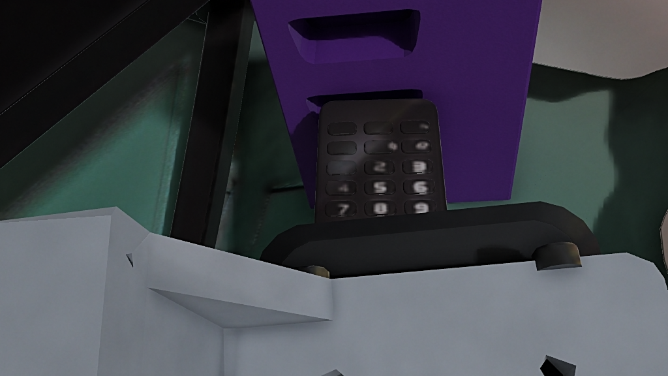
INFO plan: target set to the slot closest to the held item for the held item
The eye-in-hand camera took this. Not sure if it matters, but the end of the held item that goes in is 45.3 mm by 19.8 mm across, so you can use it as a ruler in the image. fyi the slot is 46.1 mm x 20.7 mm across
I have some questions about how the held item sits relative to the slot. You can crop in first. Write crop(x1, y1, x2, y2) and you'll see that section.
crop(260, 20, 500, 260)
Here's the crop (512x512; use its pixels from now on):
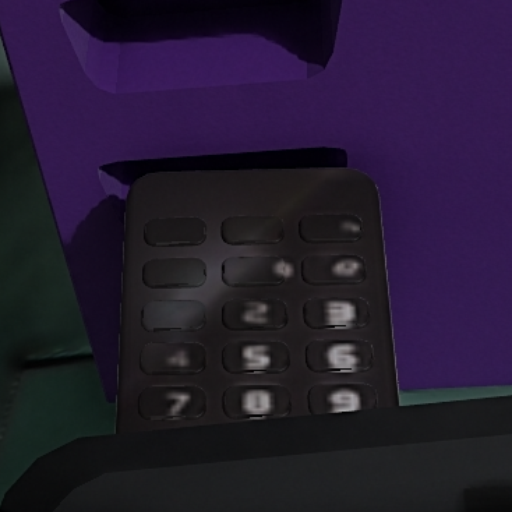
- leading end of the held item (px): (251, 198)
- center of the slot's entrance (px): (225, 194)
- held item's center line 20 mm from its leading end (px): (253, 285)
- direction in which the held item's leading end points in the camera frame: [0.02, -0.84, 0.55]
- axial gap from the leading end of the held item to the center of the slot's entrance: 3 mm
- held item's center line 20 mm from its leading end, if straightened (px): (251, 280)
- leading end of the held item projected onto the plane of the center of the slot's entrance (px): (251, 185)
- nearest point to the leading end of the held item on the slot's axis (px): (224, 207)

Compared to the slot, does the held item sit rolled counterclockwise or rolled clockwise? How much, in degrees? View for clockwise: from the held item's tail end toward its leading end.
5° clockwise

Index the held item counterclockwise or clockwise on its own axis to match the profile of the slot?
counterclockwise

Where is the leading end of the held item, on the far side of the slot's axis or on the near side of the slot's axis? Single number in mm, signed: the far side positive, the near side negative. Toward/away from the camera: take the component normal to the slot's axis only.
-2

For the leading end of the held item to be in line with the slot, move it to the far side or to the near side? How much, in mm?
2 mm to the far side

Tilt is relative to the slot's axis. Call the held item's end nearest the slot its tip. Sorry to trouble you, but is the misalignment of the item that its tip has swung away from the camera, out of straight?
No

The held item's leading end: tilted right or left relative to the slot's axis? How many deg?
1° left
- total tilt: 4°
